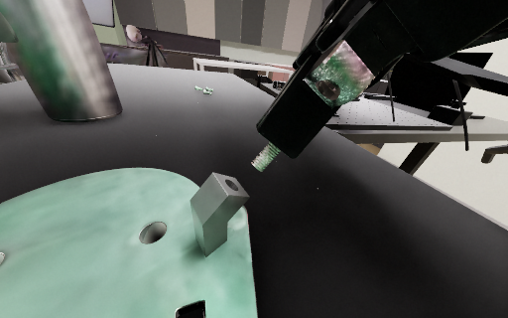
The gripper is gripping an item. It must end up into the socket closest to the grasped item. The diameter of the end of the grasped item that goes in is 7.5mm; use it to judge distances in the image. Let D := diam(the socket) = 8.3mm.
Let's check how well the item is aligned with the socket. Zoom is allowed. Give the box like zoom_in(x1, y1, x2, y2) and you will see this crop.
zoom_in(190, 120, 290, 220)
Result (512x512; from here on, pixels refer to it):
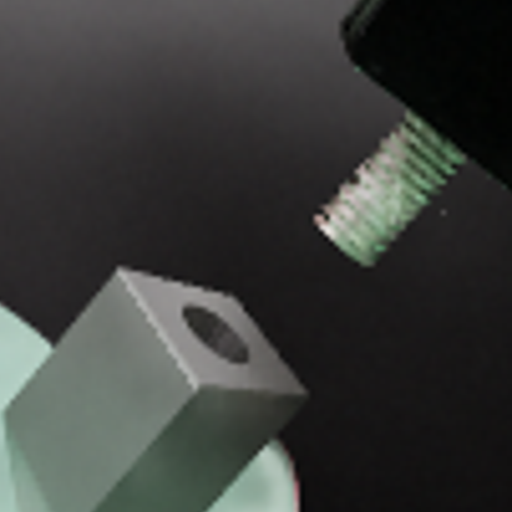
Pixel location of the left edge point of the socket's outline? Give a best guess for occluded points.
[184, 305]
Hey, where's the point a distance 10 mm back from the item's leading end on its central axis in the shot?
[411, 165]
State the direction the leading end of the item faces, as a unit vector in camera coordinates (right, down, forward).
[-0.65, 0.74, 0.15]
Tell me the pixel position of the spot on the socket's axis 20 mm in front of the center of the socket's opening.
[348, 179]
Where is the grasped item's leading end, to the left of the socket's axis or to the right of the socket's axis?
Right
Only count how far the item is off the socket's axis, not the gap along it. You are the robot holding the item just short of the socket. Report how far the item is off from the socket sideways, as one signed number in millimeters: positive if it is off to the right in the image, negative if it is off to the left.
+3.6 mm
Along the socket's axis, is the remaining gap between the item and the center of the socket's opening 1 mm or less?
No
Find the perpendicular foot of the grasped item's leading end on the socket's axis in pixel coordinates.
[312, 221]
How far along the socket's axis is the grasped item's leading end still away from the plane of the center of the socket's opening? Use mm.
14.7 mm
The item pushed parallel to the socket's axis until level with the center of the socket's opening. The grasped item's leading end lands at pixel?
[250, 349]
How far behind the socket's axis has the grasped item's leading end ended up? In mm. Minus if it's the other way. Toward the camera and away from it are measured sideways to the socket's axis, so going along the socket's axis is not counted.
+3.1
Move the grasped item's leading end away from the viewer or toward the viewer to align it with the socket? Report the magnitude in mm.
Toward, 3.1 mm
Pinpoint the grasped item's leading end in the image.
[344, 241]
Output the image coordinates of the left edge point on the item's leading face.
[315, 215]
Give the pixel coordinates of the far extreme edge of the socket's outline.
[227, 323]
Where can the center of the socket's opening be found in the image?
[216, 333]
